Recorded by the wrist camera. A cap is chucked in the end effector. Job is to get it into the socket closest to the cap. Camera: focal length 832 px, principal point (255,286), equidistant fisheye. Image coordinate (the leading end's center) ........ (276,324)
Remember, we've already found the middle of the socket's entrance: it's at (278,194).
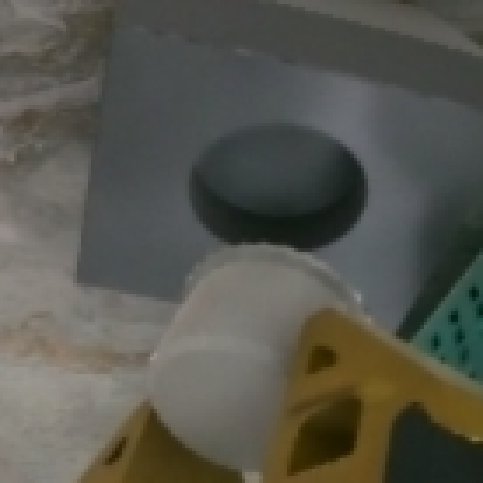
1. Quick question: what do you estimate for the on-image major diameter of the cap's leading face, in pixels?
199
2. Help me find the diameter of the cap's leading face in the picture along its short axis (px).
141
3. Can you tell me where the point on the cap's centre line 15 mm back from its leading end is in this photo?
(248,388)
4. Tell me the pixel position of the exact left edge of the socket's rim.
(187,191)
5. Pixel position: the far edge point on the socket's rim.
(276,255)
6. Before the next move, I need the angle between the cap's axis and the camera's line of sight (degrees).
45
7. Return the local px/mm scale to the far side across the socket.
3.6
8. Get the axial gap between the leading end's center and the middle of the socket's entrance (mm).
39.0
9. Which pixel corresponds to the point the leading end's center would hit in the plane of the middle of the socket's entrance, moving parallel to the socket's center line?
(281,168)
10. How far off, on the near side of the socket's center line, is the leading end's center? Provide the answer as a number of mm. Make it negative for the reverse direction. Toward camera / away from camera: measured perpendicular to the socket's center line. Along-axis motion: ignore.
6.8
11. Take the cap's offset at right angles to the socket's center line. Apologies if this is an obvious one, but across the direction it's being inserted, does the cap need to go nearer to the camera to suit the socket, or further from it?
further
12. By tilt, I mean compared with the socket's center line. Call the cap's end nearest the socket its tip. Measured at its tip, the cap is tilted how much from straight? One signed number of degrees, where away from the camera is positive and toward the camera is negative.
+9°
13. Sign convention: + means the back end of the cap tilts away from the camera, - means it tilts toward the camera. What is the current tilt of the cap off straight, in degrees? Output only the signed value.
-9
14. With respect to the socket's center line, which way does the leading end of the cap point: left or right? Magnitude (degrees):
15 degrees right
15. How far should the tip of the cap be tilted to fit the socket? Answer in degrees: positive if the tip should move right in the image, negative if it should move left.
-15°
